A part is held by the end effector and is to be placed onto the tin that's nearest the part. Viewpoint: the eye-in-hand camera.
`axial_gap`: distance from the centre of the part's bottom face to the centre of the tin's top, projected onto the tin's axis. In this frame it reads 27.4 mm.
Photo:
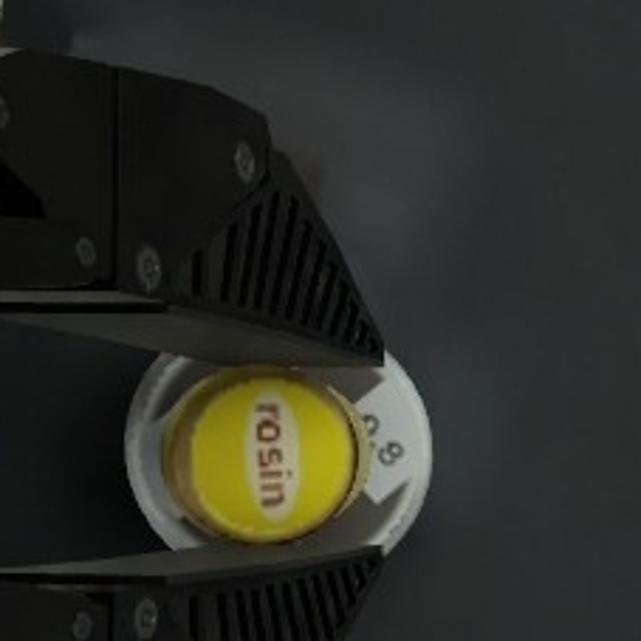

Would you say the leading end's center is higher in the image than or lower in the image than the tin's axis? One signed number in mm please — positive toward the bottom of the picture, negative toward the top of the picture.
-0.3
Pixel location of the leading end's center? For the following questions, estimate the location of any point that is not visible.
(256, 455)
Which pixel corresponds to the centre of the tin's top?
(292, 453)
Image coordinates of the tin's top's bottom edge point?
(293, 523)
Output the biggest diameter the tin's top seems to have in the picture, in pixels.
151 px
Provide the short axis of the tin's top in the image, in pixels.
139 px
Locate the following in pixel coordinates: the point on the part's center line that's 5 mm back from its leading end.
(265, 455)
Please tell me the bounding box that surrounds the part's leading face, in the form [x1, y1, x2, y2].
[159, 366, 343, 543]
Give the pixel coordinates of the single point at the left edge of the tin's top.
(215, 454)
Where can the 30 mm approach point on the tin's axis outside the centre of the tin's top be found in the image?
(295, 457)
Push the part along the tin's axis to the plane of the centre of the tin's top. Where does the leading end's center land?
(257, 452)
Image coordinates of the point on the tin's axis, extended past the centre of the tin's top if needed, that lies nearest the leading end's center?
(295, 456)
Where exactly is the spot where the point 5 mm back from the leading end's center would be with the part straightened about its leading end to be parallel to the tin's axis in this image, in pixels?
(255, 456)
